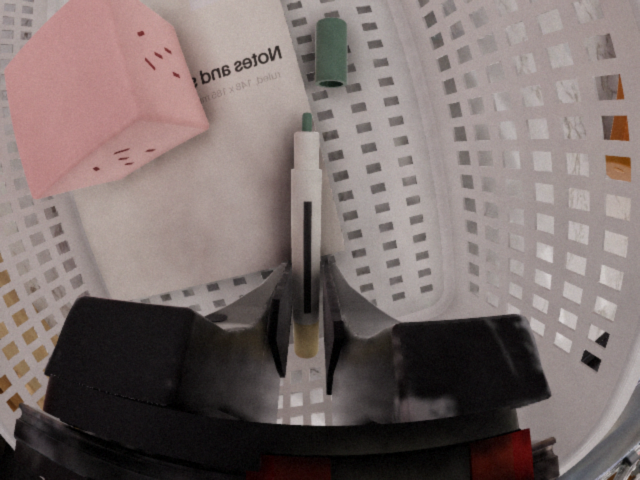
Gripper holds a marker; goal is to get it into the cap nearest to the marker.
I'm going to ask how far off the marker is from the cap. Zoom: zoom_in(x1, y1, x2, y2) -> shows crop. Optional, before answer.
zoom_in(230, 70, 390, 230)
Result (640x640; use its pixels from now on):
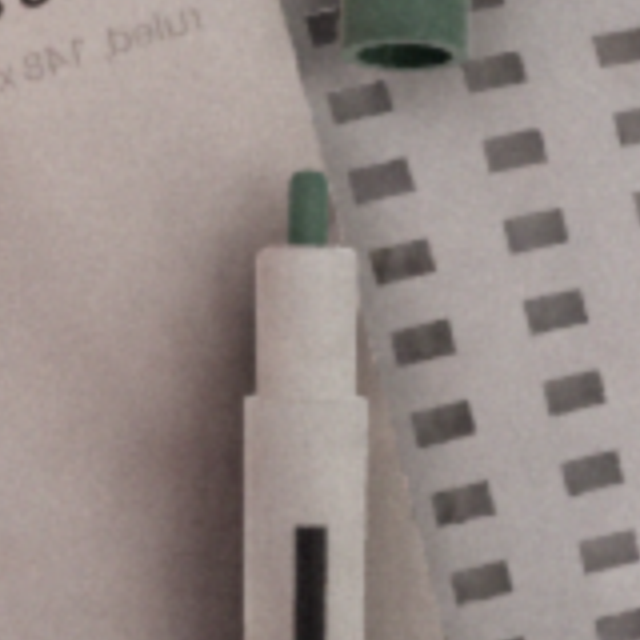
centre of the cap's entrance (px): [404, 56]
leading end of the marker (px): [308, 168]
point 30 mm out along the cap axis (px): [401, 329]
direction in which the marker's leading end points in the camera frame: [0.02, -0.95, -0.31]
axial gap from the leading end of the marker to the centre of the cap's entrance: 14.2 mm
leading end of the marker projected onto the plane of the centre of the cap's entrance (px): [310, 32]
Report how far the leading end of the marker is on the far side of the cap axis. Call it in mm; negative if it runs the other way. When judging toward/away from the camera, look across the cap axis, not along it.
-8.7
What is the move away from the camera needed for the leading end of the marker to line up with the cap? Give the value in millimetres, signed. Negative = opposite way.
8.7
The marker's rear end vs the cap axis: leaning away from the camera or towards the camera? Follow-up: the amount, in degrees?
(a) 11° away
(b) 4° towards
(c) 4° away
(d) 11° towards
c
